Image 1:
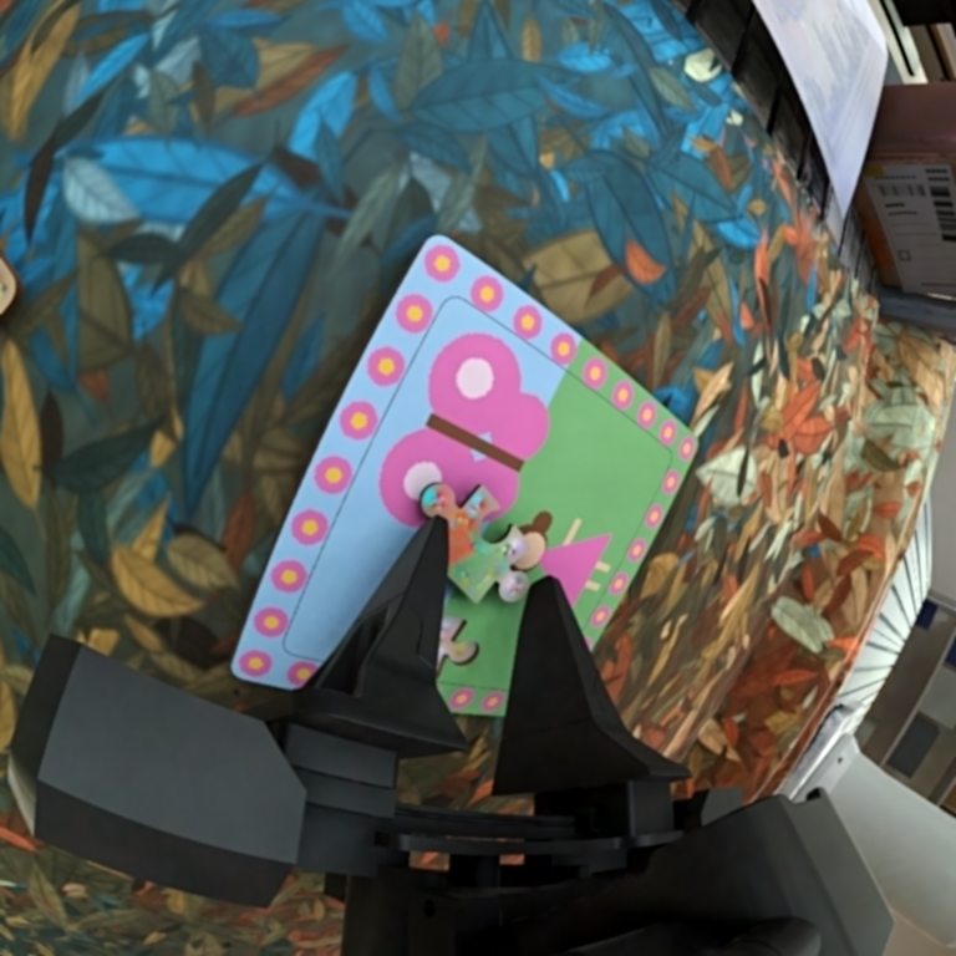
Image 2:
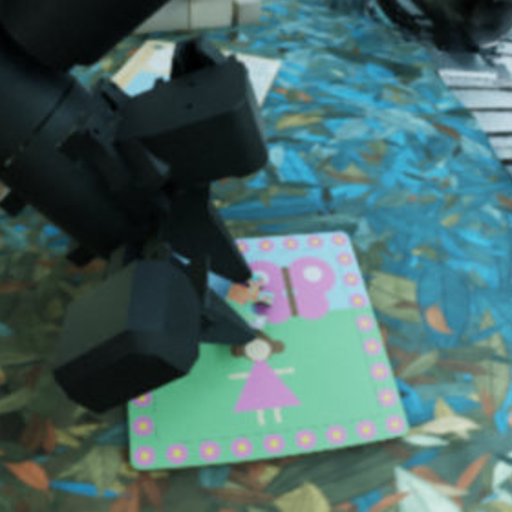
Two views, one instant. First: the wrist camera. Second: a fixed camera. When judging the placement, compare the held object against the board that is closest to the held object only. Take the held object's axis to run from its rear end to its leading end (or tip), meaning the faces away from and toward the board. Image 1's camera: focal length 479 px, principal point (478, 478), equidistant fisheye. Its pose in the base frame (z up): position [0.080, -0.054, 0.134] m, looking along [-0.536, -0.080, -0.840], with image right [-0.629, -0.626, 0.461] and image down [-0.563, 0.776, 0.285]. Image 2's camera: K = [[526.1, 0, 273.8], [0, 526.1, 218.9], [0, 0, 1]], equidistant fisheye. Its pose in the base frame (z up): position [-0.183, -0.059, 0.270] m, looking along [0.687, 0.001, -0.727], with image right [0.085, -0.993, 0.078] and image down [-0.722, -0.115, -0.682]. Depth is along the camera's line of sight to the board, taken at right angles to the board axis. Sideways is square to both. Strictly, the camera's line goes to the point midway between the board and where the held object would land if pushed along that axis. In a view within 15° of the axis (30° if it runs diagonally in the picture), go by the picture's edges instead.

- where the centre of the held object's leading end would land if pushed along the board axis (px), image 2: (246, 313)

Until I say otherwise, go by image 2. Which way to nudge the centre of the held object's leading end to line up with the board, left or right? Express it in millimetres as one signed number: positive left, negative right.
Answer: -6

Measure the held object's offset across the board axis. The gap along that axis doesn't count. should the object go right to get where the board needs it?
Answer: yes
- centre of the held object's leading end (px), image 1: (476, 544)
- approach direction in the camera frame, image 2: [-0.08, 0.68, 0.73]
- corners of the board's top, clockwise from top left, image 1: (433, 227), (701, 440), (549, 718), (227, 675)
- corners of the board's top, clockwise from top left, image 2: (127, 246), (346, 230), (411, 434), (130, 470)
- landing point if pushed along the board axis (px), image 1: (470, 539)
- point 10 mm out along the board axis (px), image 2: (256, 326)
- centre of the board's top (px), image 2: (255, 335)
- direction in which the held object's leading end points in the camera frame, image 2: [-0.10, 0.76, 0.65]
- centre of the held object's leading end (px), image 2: (246, 309)
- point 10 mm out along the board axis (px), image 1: (525, 556)
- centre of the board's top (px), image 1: (509, 544)

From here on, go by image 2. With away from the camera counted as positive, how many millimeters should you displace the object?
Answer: -15 mm

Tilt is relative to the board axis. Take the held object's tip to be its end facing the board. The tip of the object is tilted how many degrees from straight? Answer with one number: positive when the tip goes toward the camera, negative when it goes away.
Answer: +6°

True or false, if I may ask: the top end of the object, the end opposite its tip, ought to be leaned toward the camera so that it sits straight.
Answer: True
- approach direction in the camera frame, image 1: [-0.46, -0.29, 0.84]
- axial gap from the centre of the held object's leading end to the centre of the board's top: 4 mm
